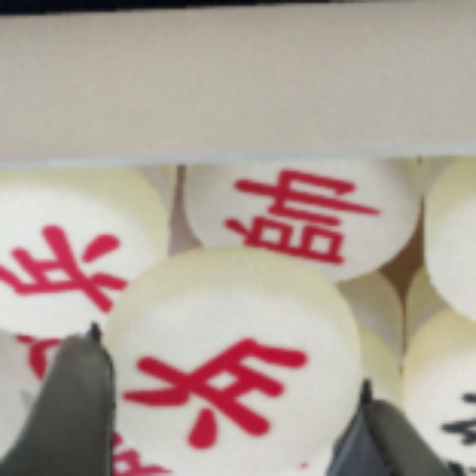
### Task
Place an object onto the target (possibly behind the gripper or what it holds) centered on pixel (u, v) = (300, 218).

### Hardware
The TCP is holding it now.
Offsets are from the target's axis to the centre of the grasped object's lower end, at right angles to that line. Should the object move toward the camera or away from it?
away

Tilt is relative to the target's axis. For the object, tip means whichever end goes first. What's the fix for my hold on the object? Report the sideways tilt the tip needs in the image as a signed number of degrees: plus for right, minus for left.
4°

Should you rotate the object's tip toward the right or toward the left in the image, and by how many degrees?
Toward the right, 4°

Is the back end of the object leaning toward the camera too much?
Yes

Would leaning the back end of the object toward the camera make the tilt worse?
Yes

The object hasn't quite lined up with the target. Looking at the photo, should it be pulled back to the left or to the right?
It should be pulled back to the right.

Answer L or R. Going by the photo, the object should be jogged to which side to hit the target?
R
